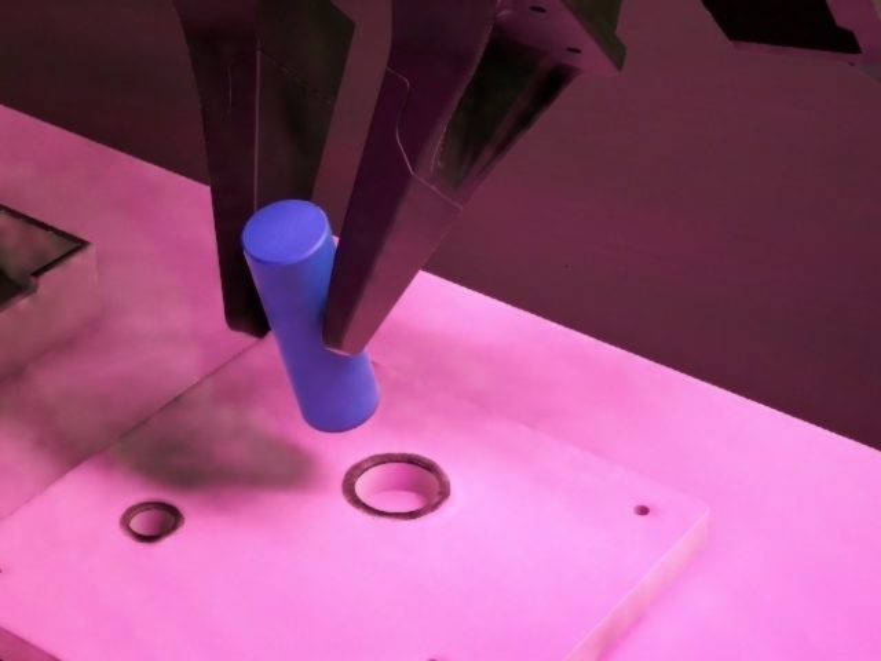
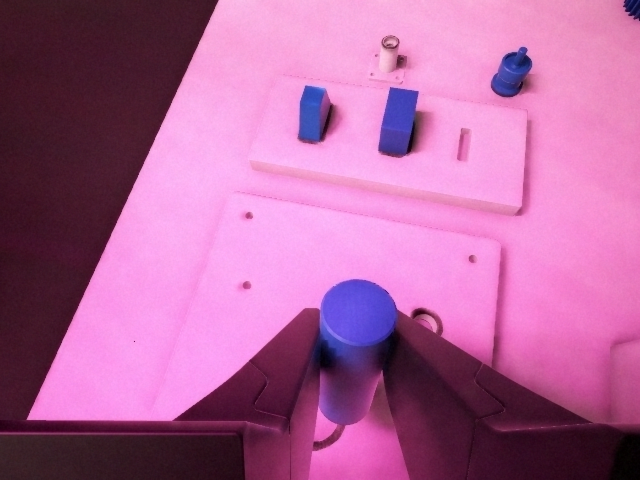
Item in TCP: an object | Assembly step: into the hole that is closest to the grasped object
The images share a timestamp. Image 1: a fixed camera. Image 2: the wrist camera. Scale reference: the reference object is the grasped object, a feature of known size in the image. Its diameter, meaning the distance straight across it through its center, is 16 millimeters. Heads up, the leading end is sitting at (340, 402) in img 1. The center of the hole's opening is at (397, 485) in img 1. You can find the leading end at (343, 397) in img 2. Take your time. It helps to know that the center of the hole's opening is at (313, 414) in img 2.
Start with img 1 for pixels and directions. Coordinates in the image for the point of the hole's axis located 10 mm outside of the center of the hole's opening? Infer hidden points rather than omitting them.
(397, 446)
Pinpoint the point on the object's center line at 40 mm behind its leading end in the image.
(295, 265)
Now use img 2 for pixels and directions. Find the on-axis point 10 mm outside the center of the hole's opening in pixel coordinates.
(311, 413)
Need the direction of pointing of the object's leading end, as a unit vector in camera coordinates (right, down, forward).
[-0.02, 0.65, 0.76]
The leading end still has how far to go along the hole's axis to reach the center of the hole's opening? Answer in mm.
20.8 mm
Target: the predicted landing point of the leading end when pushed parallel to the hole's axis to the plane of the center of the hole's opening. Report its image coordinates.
(344, 399)
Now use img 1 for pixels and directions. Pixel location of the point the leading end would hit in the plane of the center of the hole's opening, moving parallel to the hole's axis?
(341, 485)
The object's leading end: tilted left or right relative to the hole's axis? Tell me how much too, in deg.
Right, 11°
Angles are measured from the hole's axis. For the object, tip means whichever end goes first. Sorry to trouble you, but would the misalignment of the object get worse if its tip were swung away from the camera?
Yes
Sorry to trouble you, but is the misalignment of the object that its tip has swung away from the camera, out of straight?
Yes
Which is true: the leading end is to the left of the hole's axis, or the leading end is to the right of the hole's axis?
Left
